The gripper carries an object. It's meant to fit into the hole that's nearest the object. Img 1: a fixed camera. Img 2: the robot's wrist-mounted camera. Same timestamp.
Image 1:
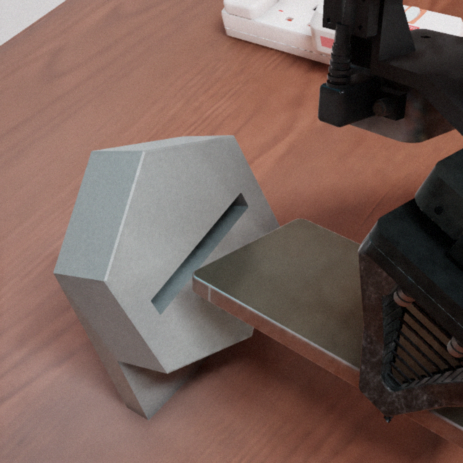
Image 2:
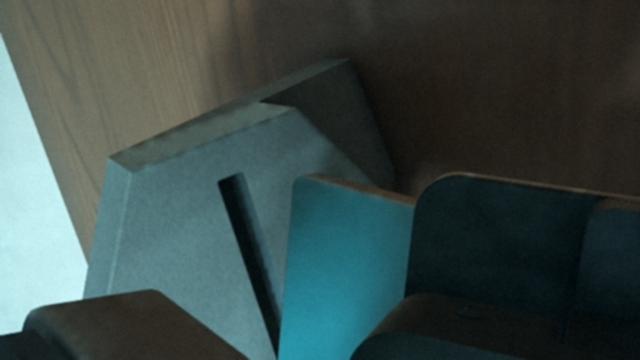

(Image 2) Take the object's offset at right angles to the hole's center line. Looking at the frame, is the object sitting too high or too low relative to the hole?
Too high
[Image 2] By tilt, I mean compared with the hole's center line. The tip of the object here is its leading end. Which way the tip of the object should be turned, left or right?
It should be turned to the right.
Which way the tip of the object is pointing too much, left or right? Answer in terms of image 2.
It points too much to the left.
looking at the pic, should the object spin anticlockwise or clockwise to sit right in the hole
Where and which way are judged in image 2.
anticlockwise
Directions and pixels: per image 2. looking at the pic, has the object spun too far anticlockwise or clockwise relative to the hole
clockwise
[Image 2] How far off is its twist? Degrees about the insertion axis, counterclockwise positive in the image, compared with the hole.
-21
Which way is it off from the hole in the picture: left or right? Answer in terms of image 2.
Left
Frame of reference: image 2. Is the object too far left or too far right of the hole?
left
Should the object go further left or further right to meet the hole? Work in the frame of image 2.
right
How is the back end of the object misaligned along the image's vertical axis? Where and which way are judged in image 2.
Tilted down
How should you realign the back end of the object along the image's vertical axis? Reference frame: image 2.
Tilt it up
